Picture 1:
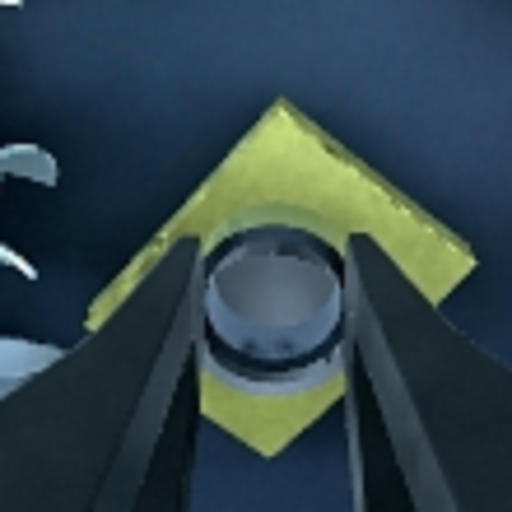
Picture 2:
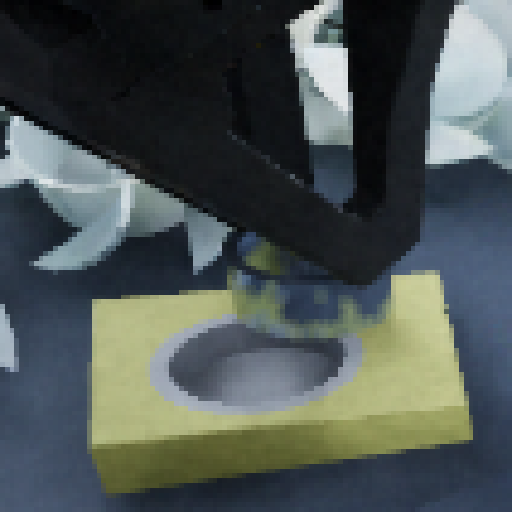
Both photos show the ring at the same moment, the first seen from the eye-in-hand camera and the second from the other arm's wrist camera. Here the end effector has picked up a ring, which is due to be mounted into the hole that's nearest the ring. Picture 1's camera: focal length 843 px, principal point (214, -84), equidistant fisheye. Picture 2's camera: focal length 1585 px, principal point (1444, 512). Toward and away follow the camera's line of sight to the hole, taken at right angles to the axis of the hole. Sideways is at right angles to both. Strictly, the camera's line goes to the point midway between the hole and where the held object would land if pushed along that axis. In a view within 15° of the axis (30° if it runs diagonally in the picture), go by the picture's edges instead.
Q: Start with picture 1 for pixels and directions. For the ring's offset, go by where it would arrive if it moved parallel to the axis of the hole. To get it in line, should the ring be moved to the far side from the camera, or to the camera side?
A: To the far side from the camera, 11.9 mm.
